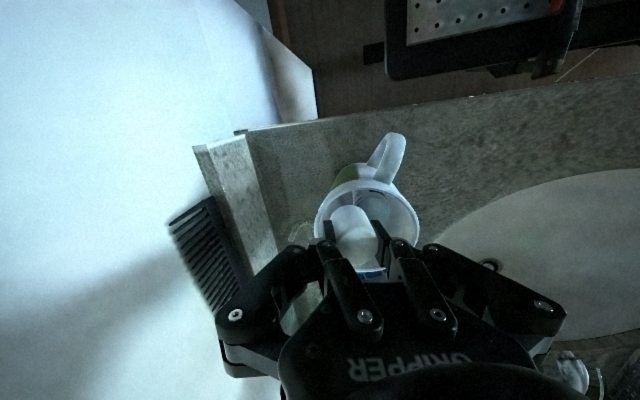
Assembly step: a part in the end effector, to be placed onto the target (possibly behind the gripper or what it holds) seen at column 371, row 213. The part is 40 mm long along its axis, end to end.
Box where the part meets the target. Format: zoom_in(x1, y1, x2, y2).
zoom_in(270, 150, 400, 280)
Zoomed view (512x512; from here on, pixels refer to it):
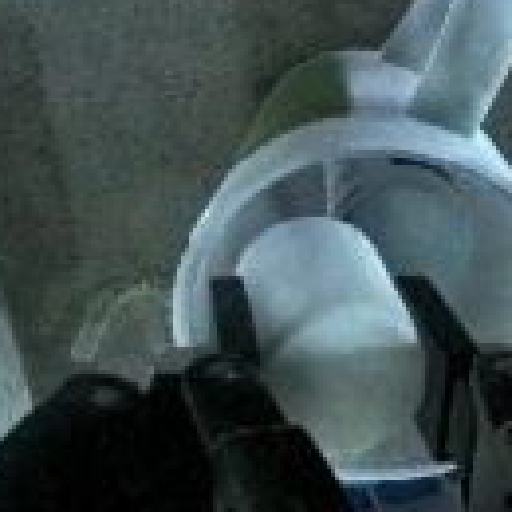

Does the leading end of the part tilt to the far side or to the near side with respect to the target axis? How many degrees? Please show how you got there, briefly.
If it were straight, the part would be seen about 32° from end-on
It's seen about 30° from end-on
Its rear end leans 32 - 30 = 2° to the near side, so its leading end points to the far side
Answer: 2 deg to the far side

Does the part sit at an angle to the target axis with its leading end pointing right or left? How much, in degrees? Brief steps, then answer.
Leading end at [307, 284]
30 mm back along its center line: [330, 356]
If it were straight, that would be at [305, 364]
The difference has a component of 25.5 px right
At about 5.14 px/mm, that's 25.5 / 5.14 = 5.0 mm
Its rear end leans asin(5.0 / 30) = 10° that way, so its leading end points left
Answer: 10 deg left

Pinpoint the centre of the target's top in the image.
[398, 249]

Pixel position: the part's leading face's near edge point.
[299, 215]

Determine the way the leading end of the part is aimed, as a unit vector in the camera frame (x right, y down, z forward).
[-0.02, -0.37, 0.93]

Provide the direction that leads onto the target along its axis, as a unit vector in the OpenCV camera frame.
[0.14, -0.43, 0.89]

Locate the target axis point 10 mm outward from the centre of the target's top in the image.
[402, 270]

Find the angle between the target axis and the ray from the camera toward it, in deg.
30

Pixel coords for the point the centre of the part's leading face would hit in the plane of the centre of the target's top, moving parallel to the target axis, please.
[307, 249]

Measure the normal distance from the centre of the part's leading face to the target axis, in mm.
22.2
